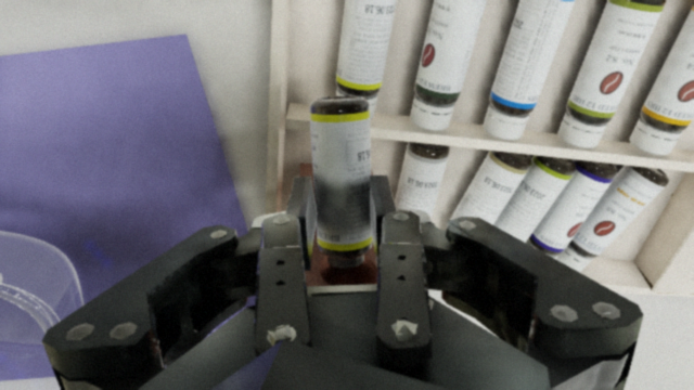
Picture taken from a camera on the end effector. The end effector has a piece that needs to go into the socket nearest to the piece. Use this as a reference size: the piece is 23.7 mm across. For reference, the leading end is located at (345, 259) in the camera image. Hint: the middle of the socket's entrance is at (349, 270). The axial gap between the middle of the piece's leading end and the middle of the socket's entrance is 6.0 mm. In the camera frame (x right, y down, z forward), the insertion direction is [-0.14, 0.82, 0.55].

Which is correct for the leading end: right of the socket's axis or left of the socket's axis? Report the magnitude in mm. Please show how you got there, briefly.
Leading end at (345, 259), socket at (349, 270)
Gap along the axis ≈ 6.0 mm
Pushed straight in, it lands at (343, 270)
Its miss has a component of 5.1 px left
Scale that way ≈ 2.27 px/mm
Offset = 5.1 / 2.27 = 2.2 mm
Answer: 2.2 mm left

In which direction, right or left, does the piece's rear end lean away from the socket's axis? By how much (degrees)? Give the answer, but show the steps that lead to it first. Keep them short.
Leading end at (345, 259)
50 mm back along its center line: (341, 146)
If it were straight, that would be at (364, 160)
The difference has a component of 26.2 px left
At about 2.57 px/mm, that's 26.2 / 2.57 = 10.2 mm
Its rear end leans asin(10.2 / 50) = 12° that way, so its leading end points right
Answer: 12° left

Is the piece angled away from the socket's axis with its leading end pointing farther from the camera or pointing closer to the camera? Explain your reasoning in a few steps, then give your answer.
If it were straight, the piece would be seen about 49° from end-on
It's seen about 65° from end-on
Its rear end leans 65 - 49 = 16° farther from the camera, so its leading end points closer to the camera
Answer: Closer

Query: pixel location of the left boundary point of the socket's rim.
(319, 264)

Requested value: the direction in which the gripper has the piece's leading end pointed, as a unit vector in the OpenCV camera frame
[0.04, 0.95, 0.30]

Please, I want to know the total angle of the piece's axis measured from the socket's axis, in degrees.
19
